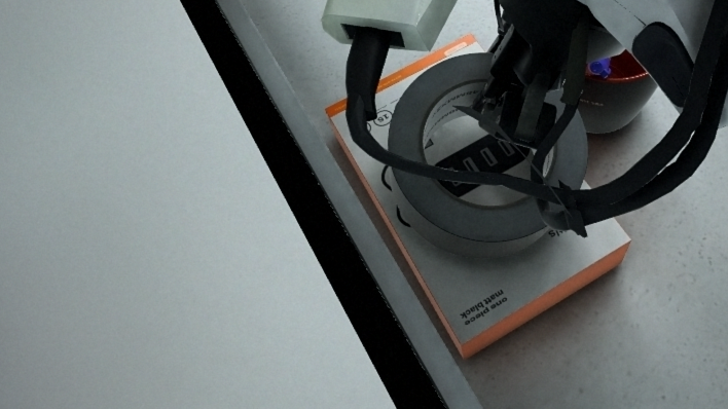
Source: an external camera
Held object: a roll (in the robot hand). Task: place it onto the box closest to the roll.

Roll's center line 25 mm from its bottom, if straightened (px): (477, 151)

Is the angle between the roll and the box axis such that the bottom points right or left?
Left

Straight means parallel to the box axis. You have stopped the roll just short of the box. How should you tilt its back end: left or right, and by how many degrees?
Left, 7°
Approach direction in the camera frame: [0.09, 0.51, 0.86]
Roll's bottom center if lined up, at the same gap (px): (465, 159)
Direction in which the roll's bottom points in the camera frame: [-0.03, 0.39, 0.92]
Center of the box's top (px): (466, 169)

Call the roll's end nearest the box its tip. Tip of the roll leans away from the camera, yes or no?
Yes

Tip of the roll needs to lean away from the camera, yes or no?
No
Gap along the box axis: 0.0147 m

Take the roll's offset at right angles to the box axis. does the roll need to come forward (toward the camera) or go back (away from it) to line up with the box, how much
back, 7.2 mm

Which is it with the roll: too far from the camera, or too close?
Too close to the camera, 7.2 mm.
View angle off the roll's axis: 19°
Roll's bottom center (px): (478, 168)
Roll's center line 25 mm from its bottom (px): (483, 156)
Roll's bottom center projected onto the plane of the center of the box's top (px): (479, 178)
